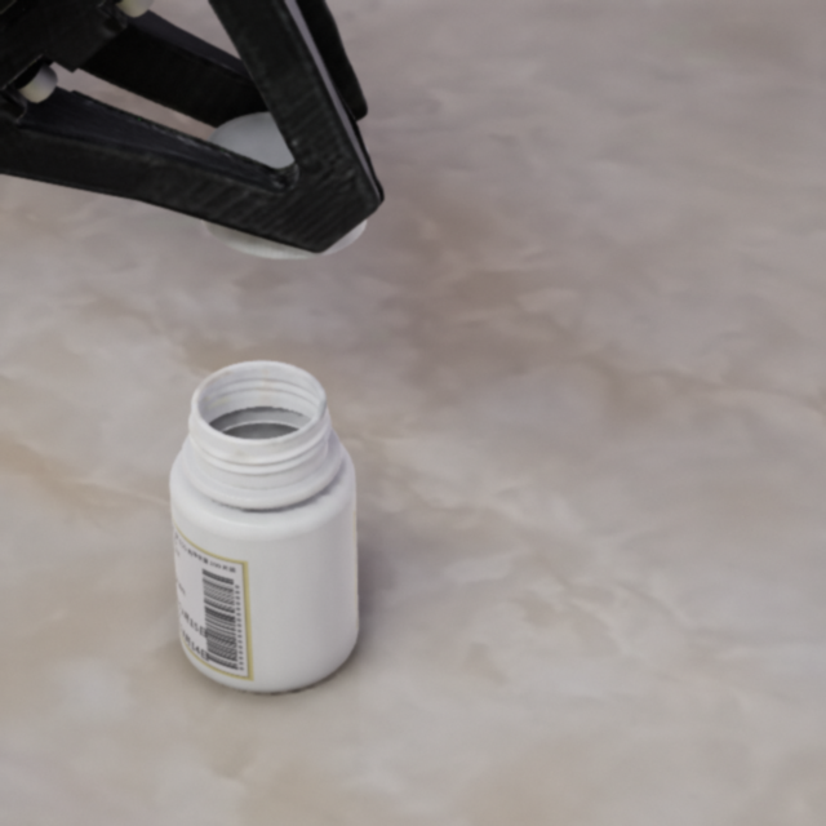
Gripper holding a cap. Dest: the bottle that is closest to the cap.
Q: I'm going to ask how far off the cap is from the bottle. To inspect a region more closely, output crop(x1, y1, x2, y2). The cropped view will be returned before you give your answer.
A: crop(90, 30, 590, 530)
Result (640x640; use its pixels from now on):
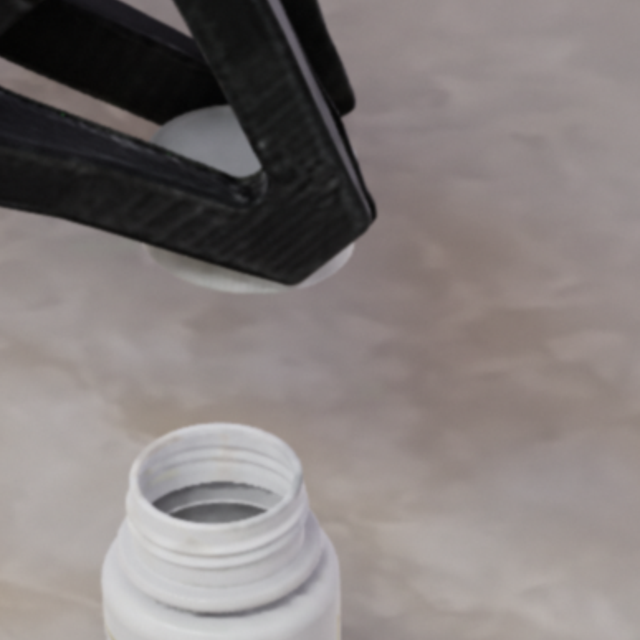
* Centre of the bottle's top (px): [216, 474]
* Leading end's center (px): [247, 237]
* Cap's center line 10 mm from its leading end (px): [250, 173]
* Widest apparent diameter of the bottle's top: 172 px
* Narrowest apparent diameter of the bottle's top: 105 px
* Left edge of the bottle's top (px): [128, 477]
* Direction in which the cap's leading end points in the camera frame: [-0.07, 0.81, 0.58]
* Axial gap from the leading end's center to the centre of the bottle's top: 39 mm
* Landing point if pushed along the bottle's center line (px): [256, 464]
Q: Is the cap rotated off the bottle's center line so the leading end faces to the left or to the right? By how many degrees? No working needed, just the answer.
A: 4° left
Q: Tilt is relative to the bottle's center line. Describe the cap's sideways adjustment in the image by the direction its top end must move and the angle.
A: Left, 4°
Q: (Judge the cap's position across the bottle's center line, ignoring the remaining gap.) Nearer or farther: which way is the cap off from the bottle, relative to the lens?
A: Farther
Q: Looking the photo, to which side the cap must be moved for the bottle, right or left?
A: Left
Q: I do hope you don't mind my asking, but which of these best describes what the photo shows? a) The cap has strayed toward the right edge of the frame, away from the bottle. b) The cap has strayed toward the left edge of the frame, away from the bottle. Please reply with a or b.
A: a
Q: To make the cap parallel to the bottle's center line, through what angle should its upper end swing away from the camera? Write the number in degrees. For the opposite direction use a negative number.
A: -2
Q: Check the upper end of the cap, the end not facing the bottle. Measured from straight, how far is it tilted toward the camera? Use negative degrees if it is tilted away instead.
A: -2°
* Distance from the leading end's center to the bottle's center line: 6 mm
